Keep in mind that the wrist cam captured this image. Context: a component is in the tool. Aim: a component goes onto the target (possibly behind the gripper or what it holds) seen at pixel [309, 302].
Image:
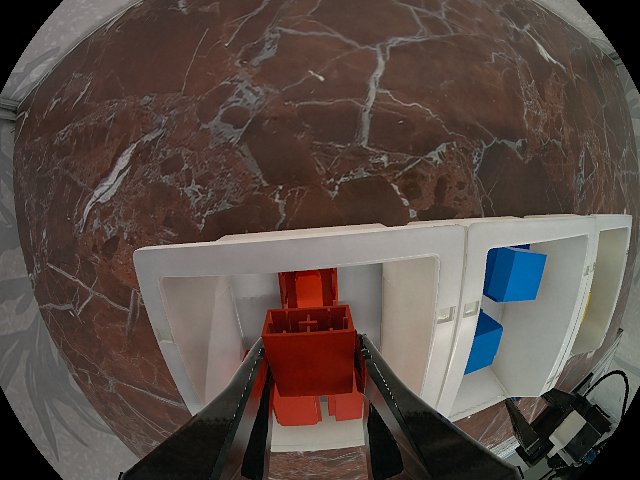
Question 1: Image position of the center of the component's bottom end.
[311, 342]

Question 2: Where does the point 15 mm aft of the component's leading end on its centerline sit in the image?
[312, 368]

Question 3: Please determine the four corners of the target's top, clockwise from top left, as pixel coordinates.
[276, 263], [337, 259], [339, 336], [285, 340]

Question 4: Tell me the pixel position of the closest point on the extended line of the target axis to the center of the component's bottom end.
[311, 337]

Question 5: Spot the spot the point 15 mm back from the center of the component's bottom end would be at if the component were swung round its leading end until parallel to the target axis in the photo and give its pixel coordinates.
[312, 363]

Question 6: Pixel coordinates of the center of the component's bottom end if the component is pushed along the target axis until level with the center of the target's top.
[310, 307]

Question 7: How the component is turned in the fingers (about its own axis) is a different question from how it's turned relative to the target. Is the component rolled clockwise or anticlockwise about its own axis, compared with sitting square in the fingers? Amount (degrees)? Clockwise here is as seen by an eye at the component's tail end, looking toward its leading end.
Anticlockwise, 2°

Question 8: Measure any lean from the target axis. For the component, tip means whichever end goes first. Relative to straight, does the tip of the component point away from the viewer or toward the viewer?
toward

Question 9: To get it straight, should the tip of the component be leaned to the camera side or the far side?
Lean it 10° to the far side.

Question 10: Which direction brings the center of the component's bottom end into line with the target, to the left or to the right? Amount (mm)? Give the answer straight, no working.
Left, 0.2 mm

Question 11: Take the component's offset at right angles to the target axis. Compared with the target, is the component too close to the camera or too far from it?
Too far

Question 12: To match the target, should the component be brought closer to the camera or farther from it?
Closer

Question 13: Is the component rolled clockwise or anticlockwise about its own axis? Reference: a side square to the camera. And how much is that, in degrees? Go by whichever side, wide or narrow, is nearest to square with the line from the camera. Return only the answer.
Anticlockwise, 4°
